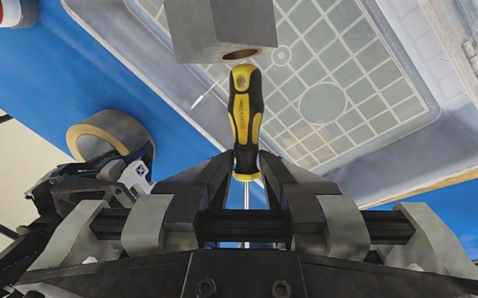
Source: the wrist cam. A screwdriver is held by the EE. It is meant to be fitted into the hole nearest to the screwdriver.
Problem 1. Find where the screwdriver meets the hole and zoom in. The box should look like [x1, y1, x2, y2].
[170, 10, 320, 160]
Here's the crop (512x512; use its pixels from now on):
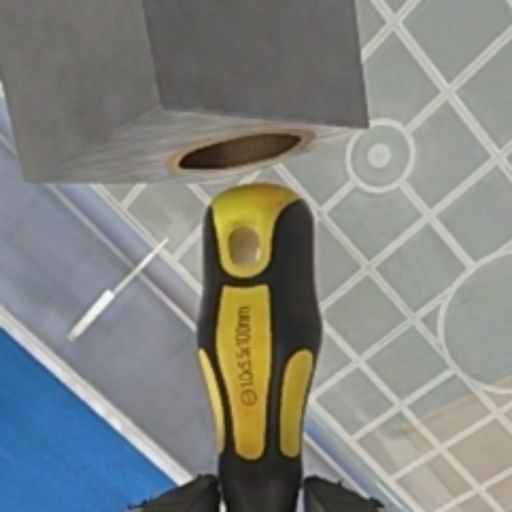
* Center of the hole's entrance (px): (238, 153)
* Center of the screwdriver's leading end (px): (258, 184)
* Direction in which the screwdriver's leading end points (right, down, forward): [-0.01, -0.98, -0.21]

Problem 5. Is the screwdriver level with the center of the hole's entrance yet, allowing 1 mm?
No
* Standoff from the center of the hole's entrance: 7 mm
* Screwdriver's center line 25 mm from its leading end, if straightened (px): (276, 303)
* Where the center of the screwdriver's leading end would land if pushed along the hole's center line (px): (252, 149)

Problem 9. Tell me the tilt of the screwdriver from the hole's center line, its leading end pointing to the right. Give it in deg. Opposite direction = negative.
9

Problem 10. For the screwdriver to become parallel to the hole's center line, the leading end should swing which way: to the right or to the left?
Left

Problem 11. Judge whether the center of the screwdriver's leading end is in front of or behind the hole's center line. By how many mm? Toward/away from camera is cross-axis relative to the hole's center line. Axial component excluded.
In front, 1 mm

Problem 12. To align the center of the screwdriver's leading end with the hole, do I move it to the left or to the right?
Left

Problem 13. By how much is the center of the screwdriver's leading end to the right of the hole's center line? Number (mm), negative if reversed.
3

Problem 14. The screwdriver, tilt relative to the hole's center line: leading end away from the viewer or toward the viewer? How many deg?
Away, 1°
